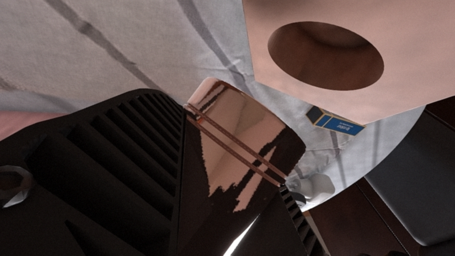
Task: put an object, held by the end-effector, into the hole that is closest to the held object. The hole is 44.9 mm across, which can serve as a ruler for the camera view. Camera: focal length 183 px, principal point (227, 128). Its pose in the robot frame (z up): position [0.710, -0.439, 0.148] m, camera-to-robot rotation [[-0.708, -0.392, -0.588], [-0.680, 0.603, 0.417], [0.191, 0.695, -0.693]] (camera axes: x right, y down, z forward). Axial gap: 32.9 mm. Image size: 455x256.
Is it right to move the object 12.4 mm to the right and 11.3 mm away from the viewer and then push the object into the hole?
No. Swing the object's tail end 9.2 degrees to the right, pivoting on its leading end. Then make that move, and push it straight in.

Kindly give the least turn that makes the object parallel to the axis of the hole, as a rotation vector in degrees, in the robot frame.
[6, -4, 6]

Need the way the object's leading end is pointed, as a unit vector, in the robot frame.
[-0.12, -0.88, -0.46]

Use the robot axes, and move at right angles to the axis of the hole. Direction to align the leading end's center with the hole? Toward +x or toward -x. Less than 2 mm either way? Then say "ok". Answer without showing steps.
-x

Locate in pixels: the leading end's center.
(254, 114)

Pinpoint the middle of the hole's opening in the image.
(317, 62)

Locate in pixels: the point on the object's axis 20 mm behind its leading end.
(221, 159)

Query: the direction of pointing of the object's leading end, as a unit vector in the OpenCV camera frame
[0.60, -0.80, 0.03]

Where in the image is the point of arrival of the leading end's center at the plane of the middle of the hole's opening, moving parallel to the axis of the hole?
(294, 35)

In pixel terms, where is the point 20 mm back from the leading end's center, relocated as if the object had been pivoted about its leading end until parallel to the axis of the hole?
(228, 163)

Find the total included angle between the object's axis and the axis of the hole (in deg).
9.3
